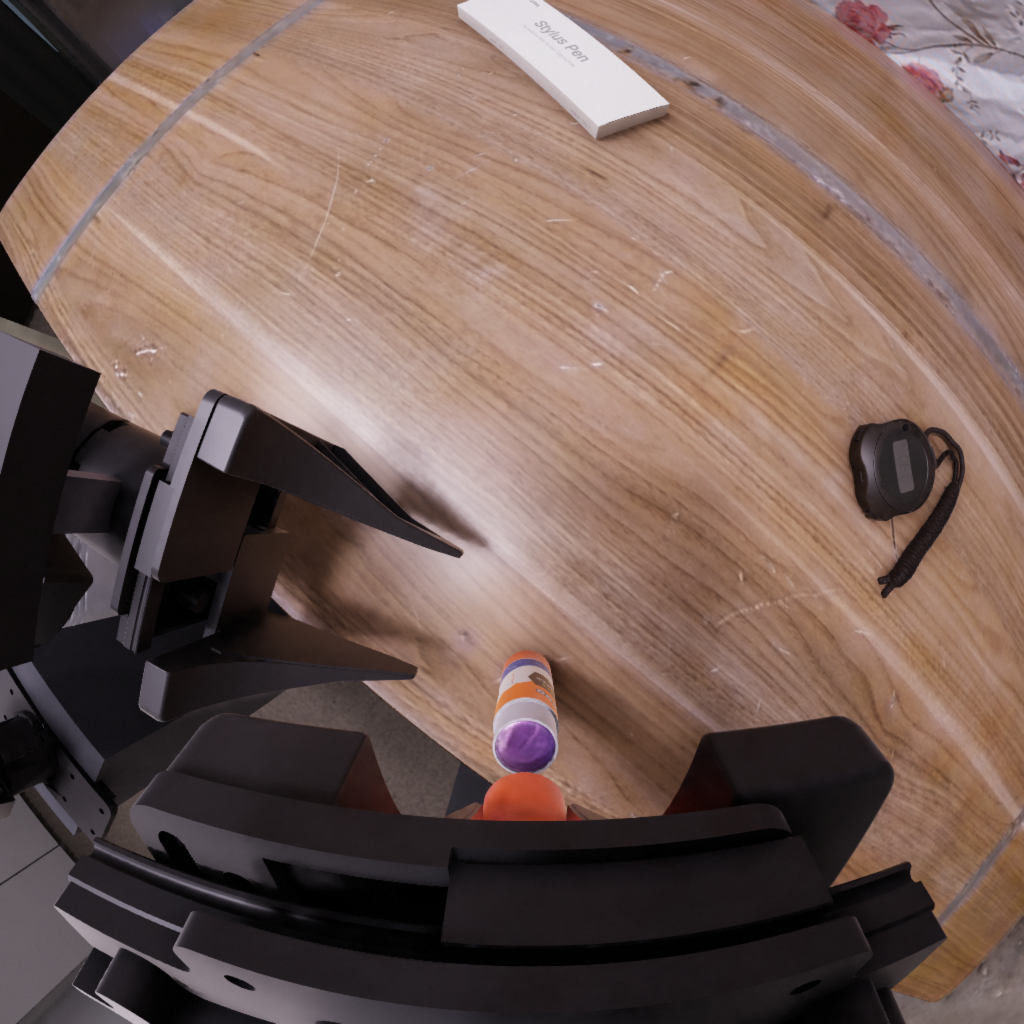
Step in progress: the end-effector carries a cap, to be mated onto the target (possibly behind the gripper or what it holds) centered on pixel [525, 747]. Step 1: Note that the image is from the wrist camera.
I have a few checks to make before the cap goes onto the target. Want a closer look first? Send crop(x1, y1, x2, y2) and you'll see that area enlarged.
crop(400, 680, 600, 880)
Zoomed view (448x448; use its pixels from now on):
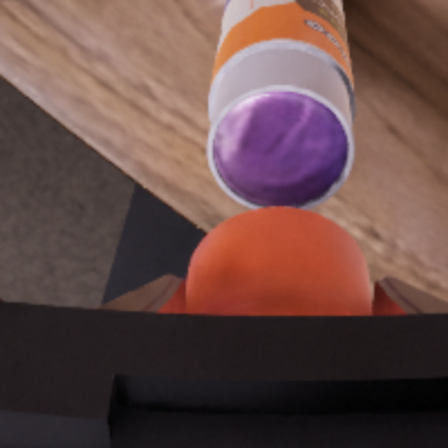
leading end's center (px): [278, 282]
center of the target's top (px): [280, 152]
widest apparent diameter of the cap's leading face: 181 px
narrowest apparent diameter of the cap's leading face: 146 px
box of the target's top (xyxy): [206, 85, 355, 214]
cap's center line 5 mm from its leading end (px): [278, 299]
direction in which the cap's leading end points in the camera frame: [0.02, 0.03, 1.00]
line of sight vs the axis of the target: 25.7°

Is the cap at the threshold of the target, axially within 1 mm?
no
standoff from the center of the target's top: 24.3 mm
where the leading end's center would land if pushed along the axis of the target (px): [279, 208]

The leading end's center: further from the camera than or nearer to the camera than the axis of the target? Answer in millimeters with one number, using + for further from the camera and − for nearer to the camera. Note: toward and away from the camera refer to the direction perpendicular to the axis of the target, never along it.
+11.0

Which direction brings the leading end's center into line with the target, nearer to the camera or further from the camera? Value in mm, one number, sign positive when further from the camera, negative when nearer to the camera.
-11.0

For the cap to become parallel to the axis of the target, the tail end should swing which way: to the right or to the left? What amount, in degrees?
0.7° left

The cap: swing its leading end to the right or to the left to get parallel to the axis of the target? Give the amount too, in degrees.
0.7° right
